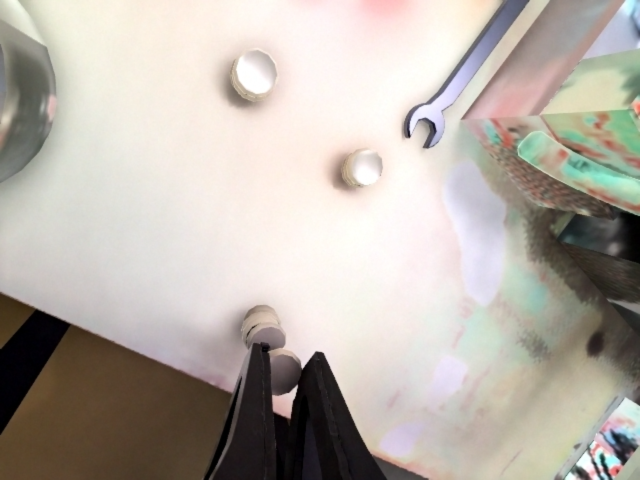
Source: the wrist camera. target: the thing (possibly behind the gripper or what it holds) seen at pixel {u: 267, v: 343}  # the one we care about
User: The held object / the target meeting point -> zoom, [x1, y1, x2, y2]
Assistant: [220, 330, 320, 430]
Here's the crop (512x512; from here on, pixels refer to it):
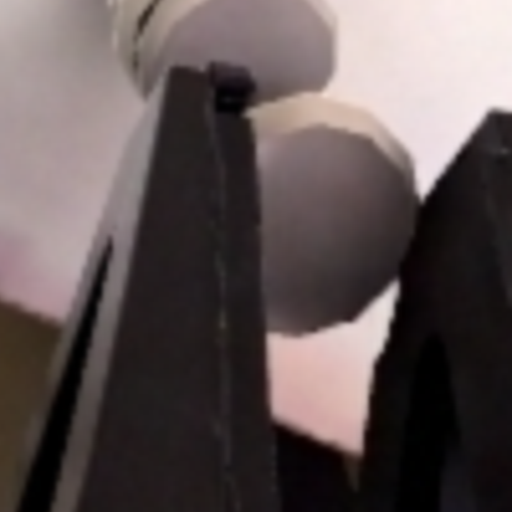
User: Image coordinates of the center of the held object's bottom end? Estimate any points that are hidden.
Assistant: (298, 203)
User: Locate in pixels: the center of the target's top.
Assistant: (244, 68)
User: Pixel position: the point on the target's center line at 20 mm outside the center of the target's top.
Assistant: (301, 218)
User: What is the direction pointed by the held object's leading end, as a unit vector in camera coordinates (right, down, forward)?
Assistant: [-0.29, -0.05, 0.96]
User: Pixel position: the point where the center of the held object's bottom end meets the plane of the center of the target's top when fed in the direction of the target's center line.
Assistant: (247, 66)
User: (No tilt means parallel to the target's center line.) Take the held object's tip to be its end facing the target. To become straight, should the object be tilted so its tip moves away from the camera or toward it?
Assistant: It should be tilted so its tip moves toward the camera.
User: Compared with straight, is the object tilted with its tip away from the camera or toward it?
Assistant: It's tilted with its tip away from the camera.
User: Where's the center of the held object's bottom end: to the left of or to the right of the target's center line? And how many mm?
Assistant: 0.2 mm right
